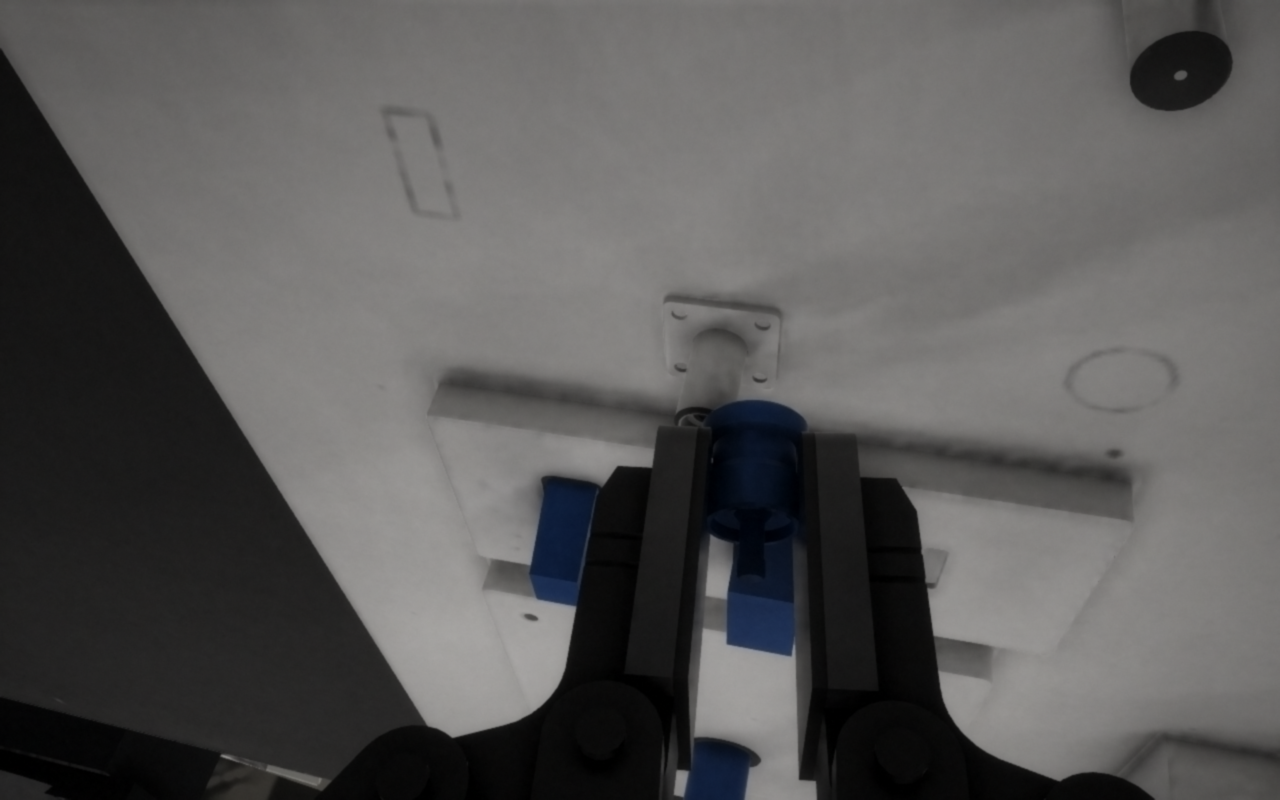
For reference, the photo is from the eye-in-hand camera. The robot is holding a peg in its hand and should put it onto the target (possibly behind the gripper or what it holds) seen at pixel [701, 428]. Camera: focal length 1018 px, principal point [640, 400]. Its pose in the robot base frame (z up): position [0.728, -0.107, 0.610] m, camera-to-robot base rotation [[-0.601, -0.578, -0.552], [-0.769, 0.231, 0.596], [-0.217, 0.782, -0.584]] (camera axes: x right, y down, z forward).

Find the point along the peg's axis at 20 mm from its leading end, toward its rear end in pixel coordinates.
[751, 562]
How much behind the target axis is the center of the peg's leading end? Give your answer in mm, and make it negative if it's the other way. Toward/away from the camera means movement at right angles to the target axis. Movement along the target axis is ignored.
-6.3
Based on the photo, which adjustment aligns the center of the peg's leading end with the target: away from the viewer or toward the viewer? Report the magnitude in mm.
away, 6.3 mm
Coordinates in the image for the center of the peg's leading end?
[755, 425]
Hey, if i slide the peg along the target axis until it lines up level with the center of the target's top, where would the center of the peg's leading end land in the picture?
[757, 413]
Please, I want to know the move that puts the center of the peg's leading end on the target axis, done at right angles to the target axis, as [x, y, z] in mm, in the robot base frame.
[-0.1, 9.5, 0.0]
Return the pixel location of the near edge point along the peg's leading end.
[762, 398]
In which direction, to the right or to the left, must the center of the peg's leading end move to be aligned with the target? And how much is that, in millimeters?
left, 7.1 mm
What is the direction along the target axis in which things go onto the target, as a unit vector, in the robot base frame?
[0.00, 0.00, -1.00]
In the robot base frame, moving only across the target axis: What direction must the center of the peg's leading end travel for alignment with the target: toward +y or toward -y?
+y
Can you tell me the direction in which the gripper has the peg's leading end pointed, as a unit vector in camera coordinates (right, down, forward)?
[0.08, -0.86, 0.51]
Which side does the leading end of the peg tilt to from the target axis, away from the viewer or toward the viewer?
toward
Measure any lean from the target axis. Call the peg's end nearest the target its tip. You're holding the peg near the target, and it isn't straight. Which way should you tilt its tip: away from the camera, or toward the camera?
away
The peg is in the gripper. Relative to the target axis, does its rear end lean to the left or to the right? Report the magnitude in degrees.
right, 8°
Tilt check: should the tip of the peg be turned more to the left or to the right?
right
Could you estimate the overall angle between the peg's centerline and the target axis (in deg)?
10°
